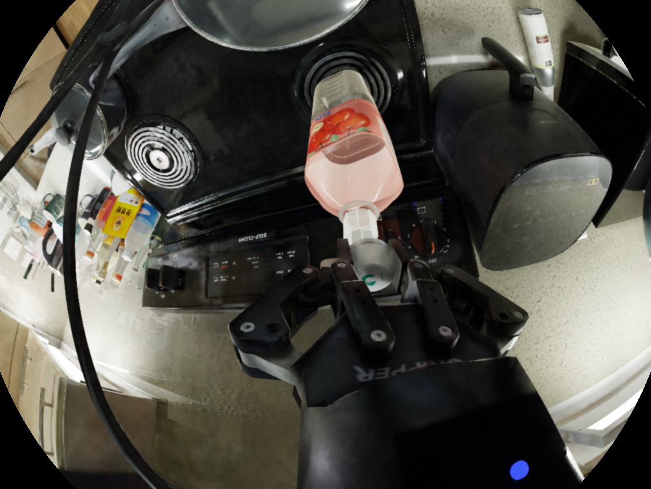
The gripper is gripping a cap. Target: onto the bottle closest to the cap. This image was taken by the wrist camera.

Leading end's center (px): (367, 253)
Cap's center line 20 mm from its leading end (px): (371, 275)
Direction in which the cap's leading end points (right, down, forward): [0.00, -0.70, 0.71]
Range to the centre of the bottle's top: 18.0 cm
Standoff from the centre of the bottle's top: 13.8 mm
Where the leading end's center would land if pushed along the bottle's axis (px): (366, 237)
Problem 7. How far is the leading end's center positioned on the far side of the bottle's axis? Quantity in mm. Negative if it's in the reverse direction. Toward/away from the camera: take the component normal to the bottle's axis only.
-0.4
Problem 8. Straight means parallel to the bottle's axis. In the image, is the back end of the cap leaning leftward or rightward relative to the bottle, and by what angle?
Rightward, 3°
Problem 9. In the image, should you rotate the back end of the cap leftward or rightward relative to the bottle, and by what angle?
Leftward, 3°
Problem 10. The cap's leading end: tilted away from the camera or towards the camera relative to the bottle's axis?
Away
